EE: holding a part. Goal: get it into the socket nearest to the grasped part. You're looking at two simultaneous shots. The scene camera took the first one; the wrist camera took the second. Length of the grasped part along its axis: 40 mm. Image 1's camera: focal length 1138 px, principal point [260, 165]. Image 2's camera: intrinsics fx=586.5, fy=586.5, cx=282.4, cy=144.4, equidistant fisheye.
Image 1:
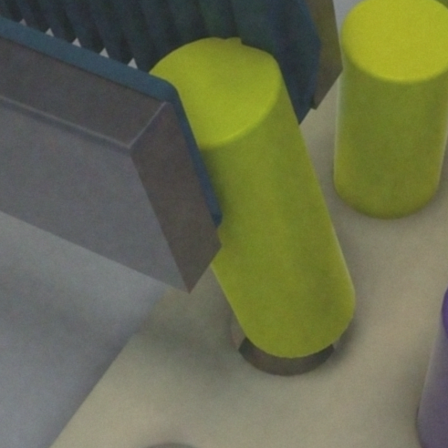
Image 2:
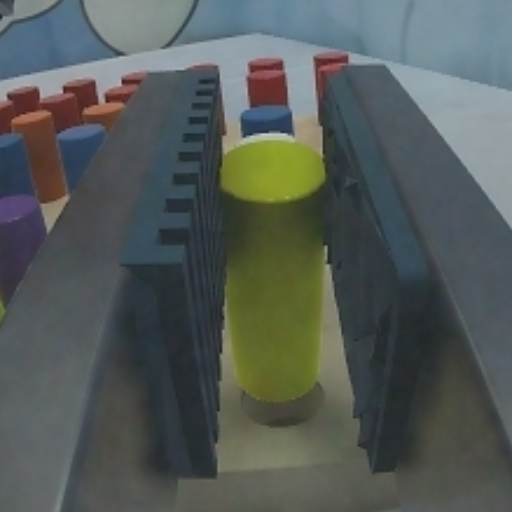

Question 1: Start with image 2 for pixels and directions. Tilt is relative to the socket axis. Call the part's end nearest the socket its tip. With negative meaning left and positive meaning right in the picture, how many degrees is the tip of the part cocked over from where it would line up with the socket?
-3°

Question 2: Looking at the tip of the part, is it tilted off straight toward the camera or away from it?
Away

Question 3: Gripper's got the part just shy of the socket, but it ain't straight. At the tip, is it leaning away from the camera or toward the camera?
Away

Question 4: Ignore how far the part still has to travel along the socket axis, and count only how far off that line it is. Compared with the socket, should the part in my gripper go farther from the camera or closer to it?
It should go closer to the camera.

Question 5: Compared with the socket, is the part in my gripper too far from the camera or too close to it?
It's too far from the camera.

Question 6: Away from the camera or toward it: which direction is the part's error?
Away from the camera.
